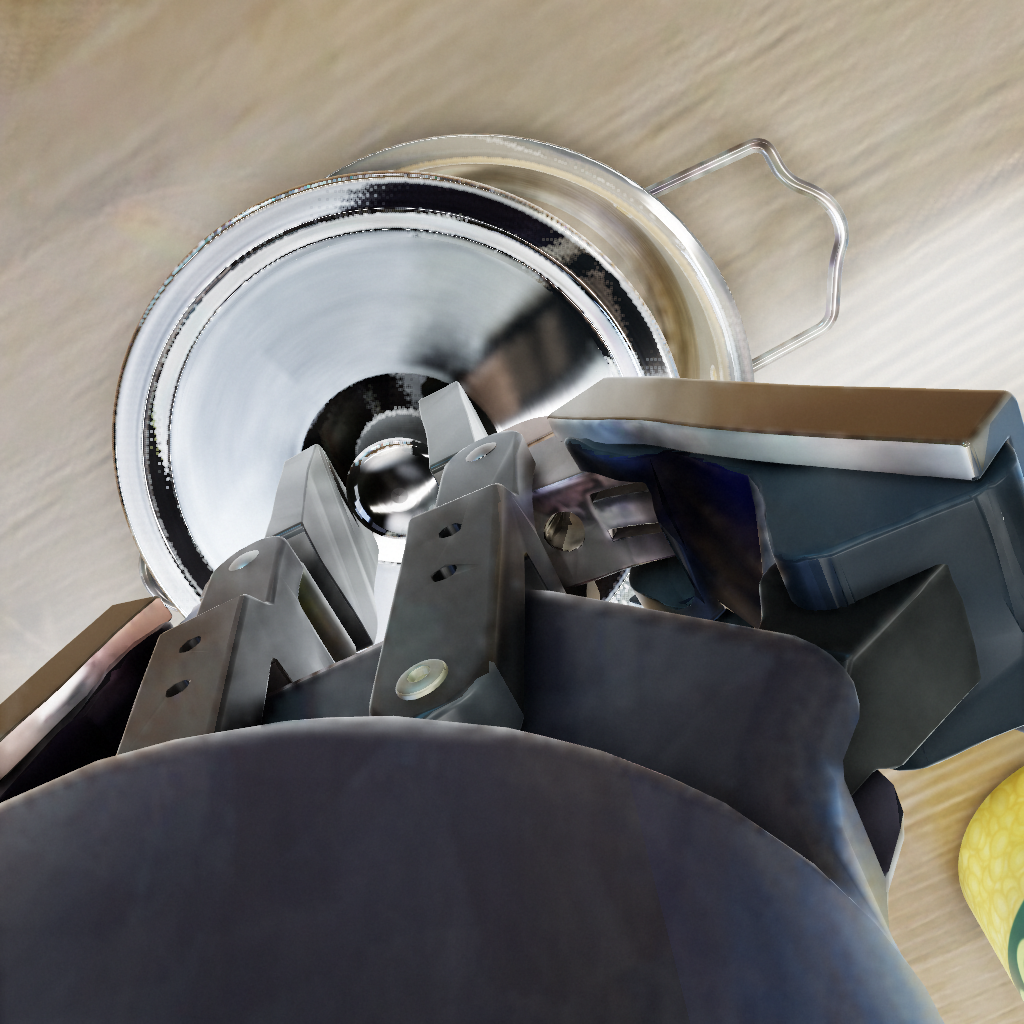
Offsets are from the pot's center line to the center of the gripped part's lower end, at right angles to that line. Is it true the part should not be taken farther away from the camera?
Yes
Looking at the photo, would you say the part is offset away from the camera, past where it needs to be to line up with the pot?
Yes
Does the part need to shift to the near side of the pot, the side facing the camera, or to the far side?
near
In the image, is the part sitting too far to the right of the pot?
No
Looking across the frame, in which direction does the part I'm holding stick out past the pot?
To the left.
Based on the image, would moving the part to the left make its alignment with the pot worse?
Yes
